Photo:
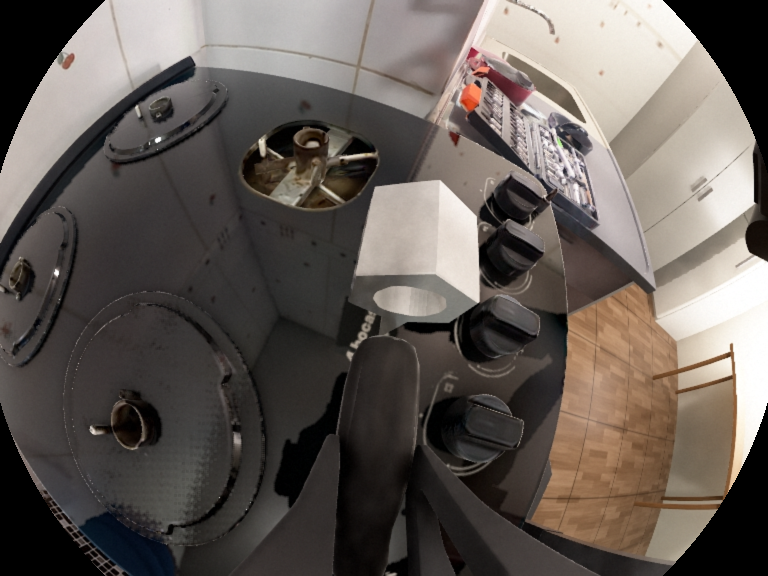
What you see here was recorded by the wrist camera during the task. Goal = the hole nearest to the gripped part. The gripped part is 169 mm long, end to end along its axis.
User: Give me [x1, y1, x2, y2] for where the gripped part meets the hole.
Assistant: [170, 156, 590, 576]
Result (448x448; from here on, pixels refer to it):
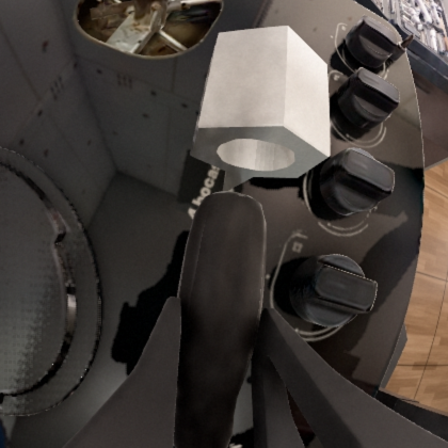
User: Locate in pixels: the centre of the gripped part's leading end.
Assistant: (232, 197)
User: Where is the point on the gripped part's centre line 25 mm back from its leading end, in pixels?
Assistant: (223, 269)
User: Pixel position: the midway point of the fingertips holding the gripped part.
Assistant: (218, 315)
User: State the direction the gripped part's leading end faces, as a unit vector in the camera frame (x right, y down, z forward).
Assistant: [0.12, -0.85, 0.51]
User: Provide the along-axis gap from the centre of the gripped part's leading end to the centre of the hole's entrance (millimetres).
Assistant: 16.3
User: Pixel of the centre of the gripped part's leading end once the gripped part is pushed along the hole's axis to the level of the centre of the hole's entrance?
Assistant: (238, 154)
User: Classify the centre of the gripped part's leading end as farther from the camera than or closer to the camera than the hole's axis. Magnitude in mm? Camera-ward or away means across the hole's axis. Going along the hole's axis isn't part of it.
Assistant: 0.1 mm closer
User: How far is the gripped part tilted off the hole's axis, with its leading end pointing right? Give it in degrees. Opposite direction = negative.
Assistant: -1
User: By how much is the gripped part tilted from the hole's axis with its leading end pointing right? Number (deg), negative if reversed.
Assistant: -1
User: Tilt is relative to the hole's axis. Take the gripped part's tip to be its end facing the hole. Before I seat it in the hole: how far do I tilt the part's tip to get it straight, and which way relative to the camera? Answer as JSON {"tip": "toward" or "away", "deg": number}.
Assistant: {"tip": "toward", "deg": 6}
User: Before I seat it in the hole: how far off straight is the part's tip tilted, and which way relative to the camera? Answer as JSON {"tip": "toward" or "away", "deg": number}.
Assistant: {"tip": "away", "deg": 6}
